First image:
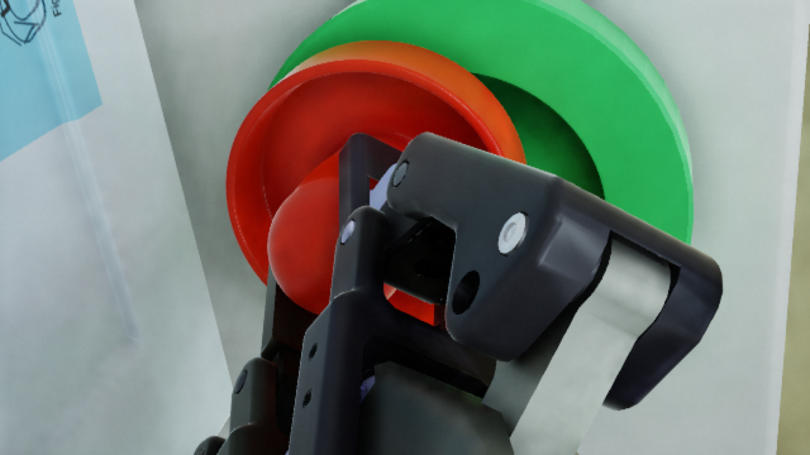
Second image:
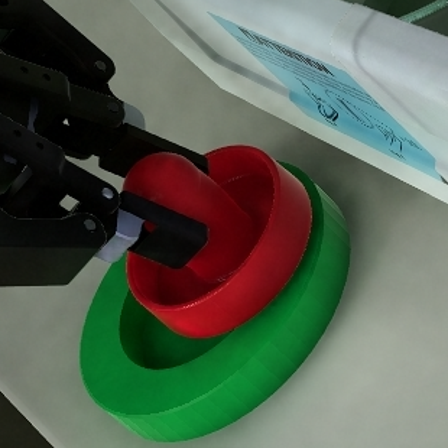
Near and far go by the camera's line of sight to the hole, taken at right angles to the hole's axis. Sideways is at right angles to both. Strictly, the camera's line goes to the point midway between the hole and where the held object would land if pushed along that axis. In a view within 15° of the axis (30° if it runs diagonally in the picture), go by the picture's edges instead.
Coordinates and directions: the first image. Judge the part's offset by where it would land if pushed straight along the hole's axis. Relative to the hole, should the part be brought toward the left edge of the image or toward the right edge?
It should be brought toward the right edge.
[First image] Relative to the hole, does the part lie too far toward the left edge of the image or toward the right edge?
It lies too far toward the left edge.
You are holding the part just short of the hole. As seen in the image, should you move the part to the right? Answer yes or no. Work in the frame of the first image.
Yes
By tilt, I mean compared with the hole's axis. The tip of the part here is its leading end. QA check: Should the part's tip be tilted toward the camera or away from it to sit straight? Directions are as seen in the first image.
The tip should be tilted 4° toward the camera.
